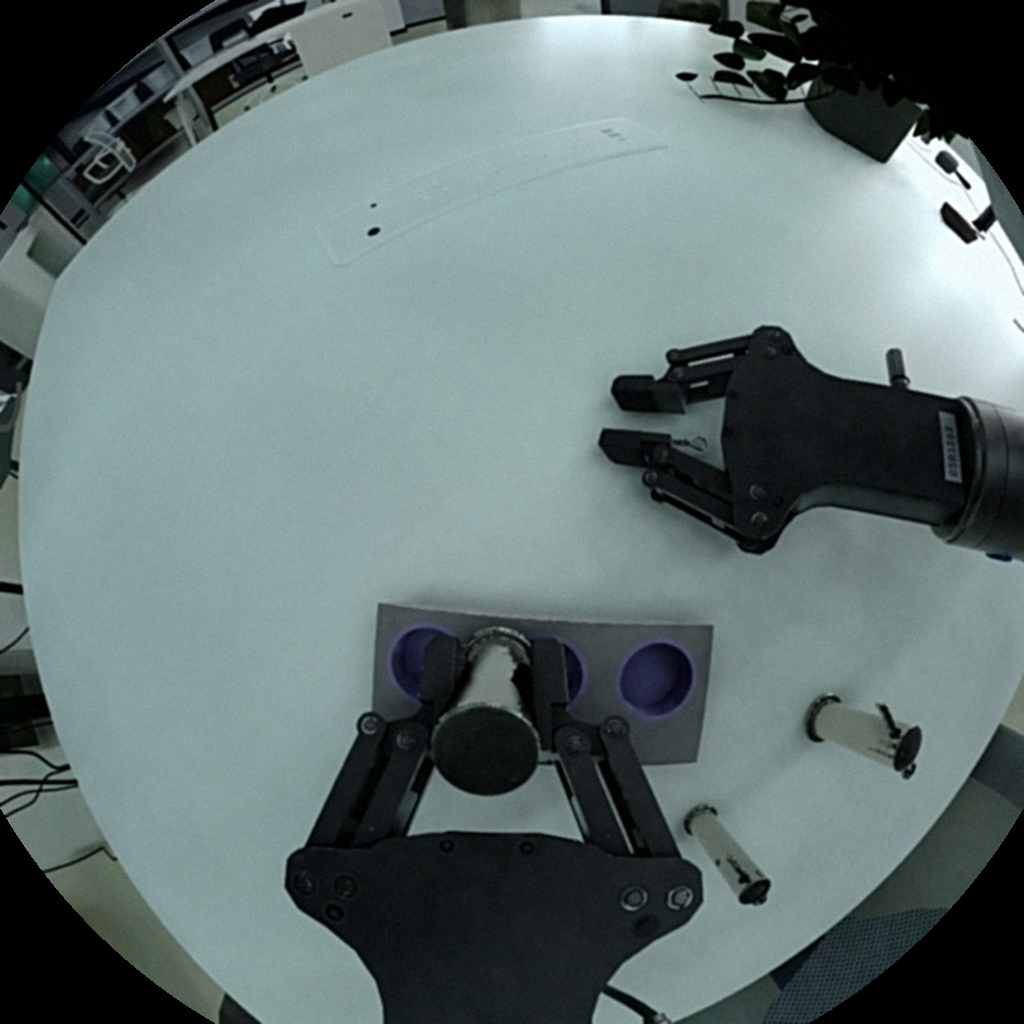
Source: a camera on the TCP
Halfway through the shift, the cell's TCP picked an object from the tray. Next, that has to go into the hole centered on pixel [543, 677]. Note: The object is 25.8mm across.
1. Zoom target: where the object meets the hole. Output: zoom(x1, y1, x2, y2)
zoom(370, 530, 610, 770)
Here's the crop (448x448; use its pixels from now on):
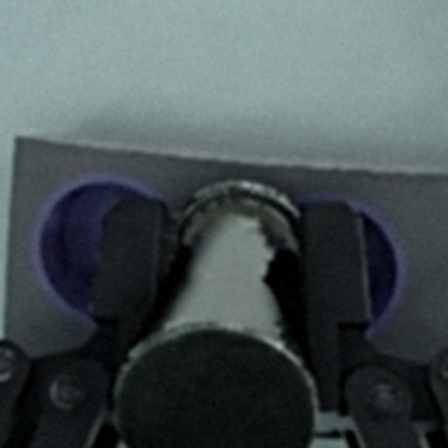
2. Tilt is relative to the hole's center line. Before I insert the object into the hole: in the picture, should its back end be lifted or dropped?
Lifted
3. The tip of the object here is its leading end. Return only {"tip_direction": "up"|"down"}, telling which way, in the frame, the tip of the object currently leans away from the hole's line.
{"tip_direction": "up"}
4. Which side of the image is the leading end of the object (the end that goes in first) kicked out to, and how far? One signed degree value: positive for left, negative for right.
3°
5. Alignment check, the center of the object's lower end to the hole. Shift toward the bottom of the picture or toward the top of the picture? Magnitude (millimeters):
down, 6 mm
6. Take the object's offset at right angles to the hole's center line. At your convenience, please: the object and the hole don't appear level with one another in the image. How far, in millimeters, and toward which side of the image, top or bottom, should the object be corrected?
Toward the bottom, 6 mm
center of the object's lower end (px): (240, 251)
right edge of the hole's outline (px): (397, 272)
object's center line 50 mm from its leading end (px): (223, 360)
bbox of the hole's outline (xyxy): [250, 203, 396, 342]
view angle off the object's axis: 15°
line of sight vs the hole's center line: 12°
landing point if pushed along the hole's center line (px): (243, 245)
